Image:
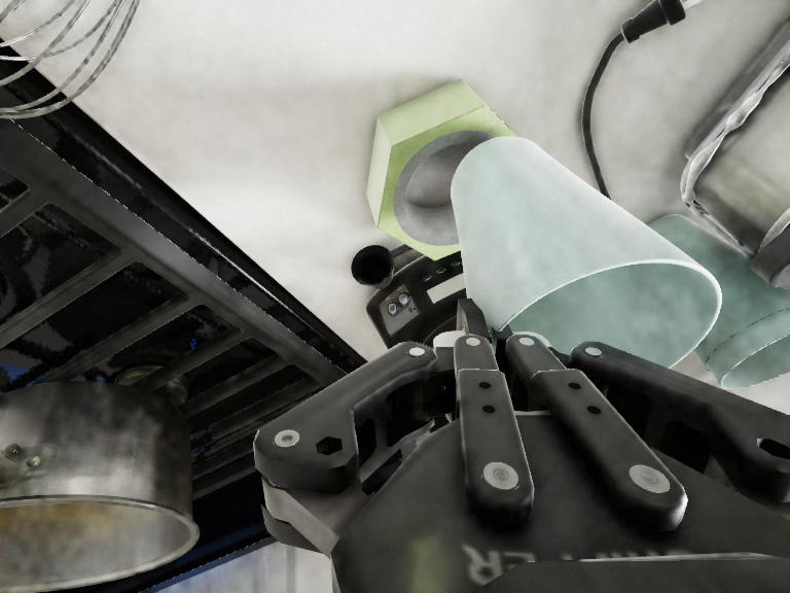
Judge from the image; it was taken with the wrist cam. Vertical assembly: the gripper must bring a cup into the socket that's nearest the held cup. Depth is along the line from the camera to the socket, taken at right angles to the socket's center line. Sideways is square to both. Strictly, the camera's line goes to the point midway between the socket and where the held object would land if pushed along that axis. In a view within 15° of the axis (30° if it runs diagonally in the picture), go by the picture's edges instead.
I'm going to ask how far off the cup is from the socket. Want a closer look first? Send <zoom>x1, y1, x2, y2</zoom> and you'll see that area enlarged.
<zoom>350, 50, 730, 430</zoom>
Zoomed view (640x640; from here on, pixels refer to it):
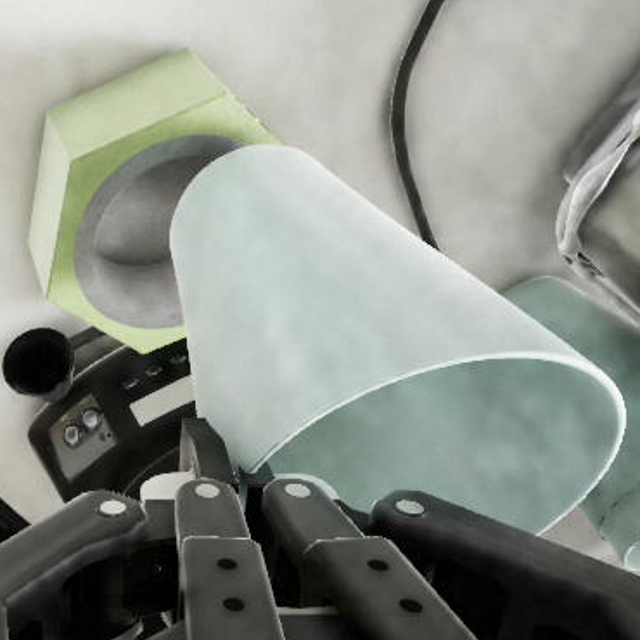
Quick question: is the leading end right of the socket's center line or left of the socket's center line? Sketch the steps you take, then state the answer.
Leading end at (247, 220), socket at (179, 242)
Gap along the axis ≈ 11.1 mm
Pushed straight in, it lands at (235, 204)
Its miss has a component of 67.8 px right
Scale that way ≈ 2.8 px/mm
Offset = 67.8 / 2.8 = 24.2 mm
So: right
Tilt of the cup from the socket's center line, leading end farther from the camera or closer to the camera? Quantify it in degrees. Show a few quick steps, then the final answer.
If it were straight, the cup would be seen about 39° from end-on
It's seen about 35° from end-on
Its tail end leans 39 - 35 = 4° closer to the camera, so its leading end points farther from the camera
So: farther, 4°
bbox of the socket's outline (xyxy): [92, 155, 265, 315]
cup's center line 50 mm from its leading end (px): (294, 301)
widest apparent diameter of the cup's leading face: 168 px
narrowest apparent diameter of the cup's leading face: 130 px
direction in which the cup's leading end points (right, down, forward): [-0.11, -0.70, 0.70]
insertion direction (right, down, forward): [-0.21, -0.70, 0.68]
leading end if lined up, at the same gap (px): (189, 258)
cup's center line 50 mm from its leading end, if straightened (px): (309, 302)
